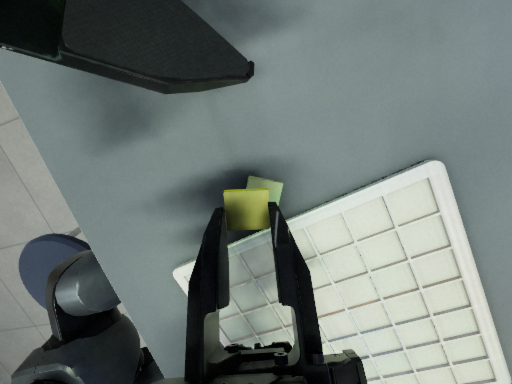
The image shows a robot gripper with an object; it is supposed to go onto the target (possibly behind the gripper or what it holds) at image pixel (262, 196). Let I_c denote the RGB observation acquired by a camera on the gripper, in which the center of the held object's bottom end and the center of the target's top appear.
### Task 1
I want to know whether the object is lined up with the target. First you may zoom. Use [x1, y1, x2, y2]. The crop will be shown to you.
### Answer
[220, 150, 320, 250]
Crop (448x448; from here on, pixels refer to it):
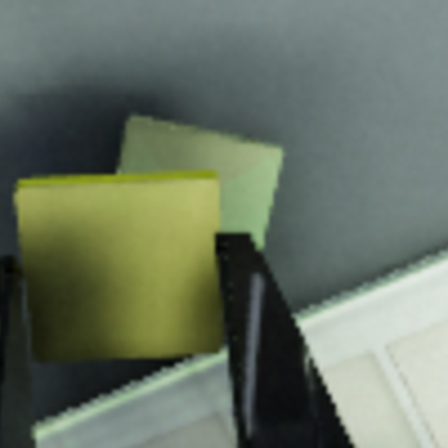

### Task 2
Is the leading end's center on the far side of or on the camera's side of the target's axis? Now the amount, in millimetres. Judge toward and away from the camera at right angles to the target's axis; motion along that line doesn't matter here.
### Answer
camera's side, 0.5 mm

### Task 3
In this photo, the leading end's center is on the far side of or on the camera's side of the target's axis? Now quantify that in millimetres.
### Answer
camera's side, 0.5 mm

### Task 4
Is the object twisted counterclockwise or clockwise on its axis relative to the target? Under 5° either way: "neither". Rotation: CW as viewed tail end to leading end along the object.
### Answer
counterclockwise

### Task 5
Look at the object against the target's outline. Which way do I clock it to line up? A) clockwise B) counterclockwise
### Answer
A
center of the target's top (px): (190, 207)
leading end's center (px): (123, 263)
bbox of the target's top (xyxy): [101, 117, 284, 294]
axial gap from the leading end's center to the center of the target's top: 32.5 mm

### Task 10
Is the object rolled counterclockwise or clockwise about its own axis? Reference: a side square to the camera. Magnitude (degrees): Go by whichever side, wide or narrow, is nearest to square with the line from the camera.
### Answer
counterclockwise, 5°
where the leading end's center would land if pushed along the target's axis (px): (153, 191)
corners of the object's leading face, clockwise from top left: (16, 178), (218, 169), (221, 342), (35, 351)

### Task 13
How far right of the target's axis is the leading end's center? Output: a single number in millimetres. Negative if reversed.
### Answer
-6.9

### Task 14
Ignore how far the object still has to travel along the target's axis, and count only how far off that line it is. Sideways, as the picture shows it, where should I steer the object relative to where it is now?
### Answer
Further right
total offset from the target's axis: 6.9 mm
